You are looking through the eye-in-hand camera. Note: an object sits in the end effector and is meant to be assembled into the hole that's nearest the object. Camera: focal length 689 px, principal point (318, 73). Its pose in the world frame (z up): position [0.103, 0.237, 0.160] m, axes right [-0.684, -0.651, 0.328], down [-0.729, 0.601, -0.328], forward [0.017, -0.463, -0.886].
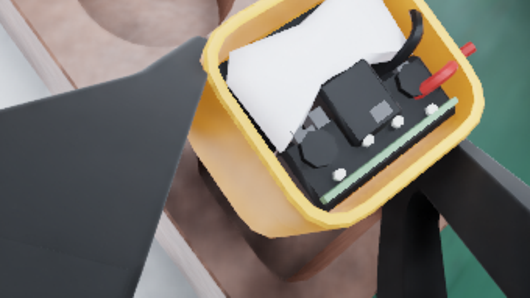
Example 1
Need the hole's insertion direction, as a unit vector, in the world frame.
[0.00, 0.00, -1.00]
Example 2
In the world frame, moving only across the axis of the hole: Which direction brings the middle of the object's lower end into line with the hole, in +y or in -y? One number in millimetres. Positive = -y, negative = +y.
5.3
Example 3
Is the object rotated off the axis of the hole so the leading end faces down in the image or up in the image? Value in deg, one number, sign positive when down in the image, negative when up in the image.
-2.1
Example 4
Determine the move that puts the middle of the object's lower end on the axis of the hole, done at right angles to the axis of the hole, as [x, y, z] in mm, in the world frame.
[-8.5, -5.3, 0.0]
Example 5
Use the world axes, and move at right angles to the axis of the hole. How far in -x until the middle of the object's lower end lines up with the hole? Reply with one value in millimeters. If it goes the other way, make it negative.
8.5
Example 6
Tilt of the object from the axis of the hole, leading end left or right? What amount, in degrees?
right, 1.3 degrees
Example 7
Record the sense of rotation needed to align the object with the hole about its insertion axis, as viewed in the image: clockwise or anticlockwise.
anticlockwise
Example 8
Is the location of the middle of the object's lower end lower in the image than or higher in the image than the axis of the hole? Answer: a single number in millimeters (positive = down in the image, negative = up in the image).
-2.1
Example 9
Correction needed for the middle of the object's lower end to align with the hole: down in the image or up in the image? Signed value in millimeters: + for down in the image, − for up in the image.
2.1
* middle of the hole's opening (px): (306, 169)
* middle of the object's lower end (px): (286, 132)
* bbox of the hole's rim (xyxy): [199, 68, 404, 282]
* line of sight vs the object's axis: 19.9 degrees
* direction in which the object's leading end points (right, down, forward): [-0.31, 0.30, 0.91]
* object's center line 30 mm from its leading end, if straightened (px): (347, 79)
